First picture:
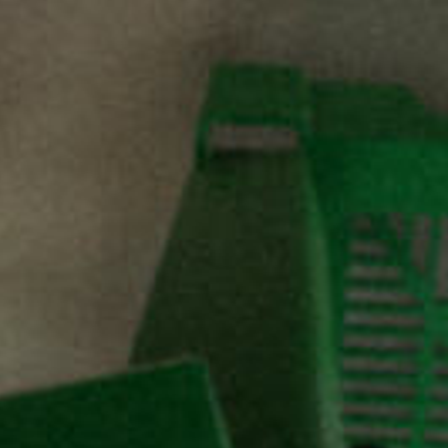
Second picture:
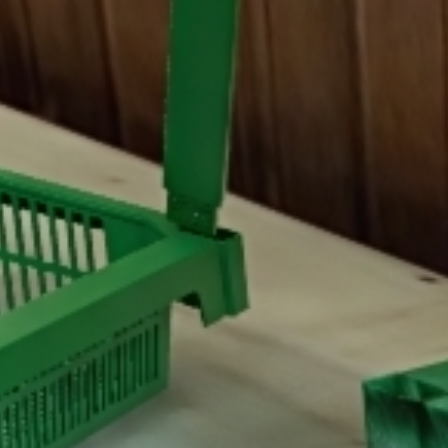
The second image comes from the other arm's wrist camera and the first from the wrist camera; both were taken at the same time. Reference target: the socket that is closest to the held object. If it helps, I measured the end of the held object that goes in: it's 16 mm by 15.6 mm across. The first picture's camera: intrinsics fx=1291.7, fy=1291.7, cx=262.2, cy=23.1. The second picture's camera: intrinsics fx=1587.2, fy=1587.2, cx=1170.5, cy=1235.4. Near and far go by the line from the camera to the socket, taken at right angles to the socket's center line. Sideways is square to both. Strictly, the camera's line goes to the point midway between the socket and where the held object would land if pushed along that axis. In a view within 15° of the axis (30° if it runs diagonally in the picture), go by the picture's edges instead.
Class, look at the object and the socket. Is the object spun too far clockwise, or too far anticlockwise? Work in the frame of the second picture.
anticlockwise

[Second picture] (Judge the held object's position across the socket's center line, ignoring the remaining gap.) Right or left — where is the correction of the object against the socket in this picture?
Right

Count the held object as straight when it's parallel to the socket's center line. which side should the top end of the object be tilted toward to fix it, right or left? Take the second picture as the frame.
left
